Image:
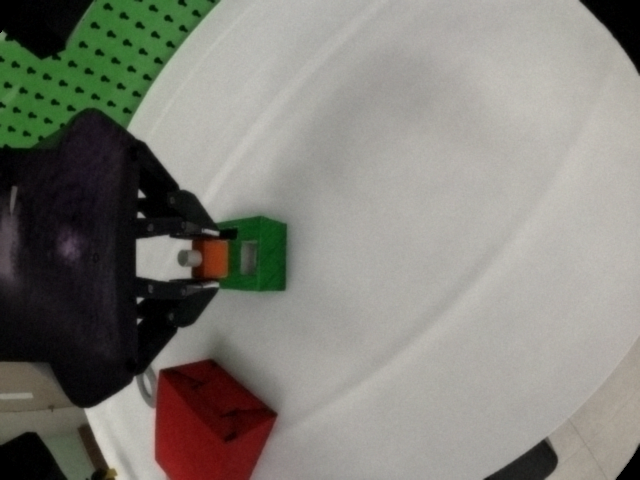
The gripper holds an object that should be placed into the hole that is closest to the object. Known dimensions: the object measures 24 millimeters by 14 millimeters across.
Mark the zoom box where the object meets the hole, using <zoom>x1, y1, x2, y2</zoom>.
<zoom>170, 190, 310, 330</zoom>
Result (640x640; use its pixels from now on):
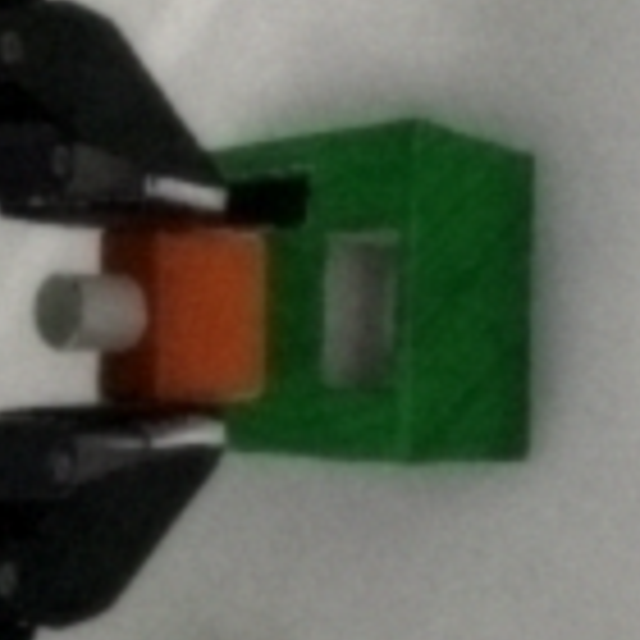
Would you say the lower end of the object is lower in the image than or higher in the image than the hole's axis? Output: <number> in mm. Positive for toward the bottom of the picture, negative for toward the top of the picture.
3.0
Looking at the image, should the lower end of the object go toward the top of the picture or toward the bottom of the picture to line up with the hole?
Up
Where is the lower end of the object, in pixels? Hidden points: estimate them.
(237, 315)
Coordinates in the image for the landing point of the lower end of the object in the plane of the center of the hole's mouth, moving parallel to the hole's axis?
(355, 327)
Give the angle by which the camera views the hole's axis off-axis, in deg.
43
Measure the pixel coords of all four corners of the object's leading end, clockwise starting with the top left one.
(207, 239), (271, 237), (270, 394), (206, 390)
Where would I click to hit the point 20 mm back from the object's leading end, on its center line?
(143, 313)
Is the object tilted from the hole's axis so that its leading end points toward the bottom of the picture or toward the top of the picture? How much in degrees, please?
3 degrees up
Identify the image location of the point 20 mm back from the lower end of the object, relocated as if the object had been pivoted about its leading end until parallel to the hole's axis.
(132, 304)
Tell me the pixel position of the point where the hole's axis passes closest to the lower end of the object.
(238, 295)
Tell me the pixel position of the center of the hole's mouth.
(355, 309)
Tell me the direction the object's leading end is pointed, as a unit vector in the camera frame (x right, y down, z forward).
[0.34, 0.07, 0.94]
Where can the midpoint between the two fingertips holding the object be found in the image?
(146, 314)
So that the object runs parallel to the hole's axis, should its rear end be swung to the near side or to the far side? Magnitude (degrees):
8 degrees to the far side
